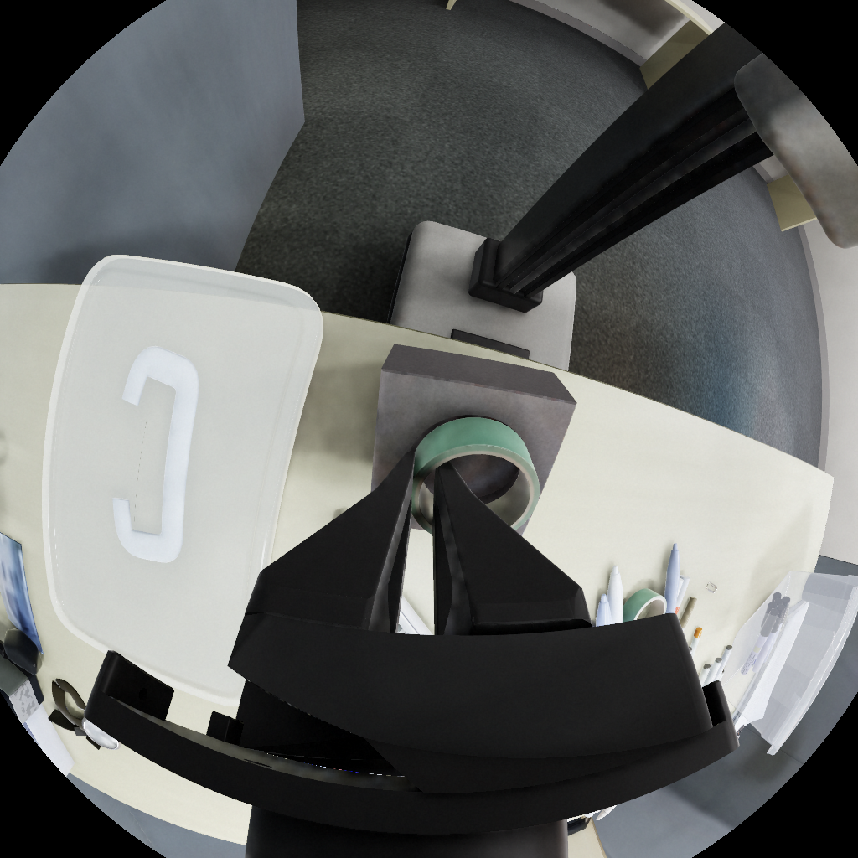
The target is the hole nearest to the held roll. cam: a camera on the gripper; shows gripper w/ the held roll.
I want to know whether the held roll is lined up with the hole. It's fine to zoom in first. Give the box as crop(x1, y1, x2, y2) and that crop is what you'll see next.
crop(380, 330, 620, 570)
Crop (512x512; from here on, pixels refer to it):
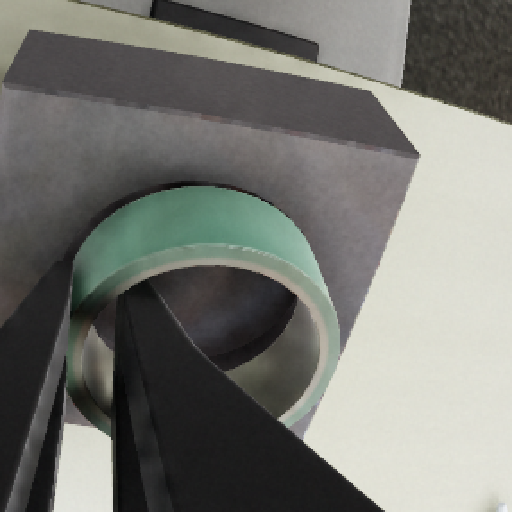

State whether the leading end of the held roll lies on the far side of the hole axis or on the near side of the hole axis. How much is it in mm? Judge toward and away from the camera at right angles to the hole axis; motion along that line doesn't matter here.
near side, 2.4 mm

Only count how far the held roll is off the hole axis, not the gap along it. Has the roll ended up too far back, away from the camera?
No

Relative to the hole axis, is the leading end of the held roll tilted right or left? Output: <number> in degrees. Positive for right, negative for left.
-1

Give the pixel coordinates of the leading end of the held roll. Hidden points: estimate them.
(193, 297)

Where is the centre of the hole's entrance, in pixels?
(188, 298)

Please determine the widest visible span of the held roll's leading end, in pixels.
252 px

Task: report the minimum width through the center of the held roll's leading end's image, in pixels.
202 px

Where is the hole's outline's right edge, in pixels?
(318, 285)

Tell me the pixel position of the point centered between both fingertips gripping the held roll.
(95, 292)

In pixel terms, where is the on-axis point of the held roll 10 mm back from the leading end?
(198, 335)

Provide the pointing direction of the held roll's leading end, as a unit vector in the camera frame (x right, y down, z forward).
[0.02, -0.50, 0.87]

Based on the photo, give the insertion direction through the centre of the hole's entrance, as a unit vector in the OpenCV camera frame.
[0.04, -0.49, 0.87]

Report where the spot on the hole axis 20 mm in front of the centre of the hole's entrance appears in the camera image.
(194, 375)

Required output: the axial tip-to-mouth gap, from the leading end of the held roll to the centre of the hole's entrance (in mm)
3.2 mm

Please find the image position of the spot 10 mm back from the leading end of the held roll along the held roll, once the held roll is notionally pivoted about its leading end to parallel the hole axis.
(197, 335)

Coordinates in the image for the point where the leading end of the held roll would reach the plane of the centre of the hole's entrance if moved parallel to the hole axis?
(192, 287)

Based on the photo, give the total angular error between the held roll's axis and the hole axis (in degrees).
1°
